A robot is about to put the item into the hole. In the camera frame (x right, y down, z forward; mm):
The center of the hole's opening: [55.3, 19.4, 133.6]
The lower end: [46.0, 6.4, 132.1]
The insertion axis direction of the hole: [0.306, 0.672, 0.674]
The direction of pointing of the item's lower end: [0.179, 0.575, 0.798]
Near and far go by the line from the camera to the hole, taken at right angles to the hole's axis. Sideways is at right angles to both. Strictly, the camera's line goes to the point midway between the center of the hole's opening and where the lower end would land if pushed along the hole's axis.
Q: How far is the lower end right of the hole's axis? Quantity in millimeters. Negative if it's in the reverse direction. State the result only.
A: -7
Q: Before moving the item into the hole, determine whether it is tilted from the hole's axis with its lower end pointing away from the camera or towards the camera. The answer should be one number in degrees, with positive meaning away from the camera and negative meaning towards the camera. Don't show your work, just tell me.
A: +7
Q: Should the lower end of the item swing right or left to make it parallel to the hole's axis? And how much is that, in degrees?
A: 9 deg right
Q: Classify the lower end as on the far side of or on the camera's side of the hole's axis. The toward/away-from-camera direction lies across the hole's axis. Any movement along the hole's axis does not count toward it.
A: far side
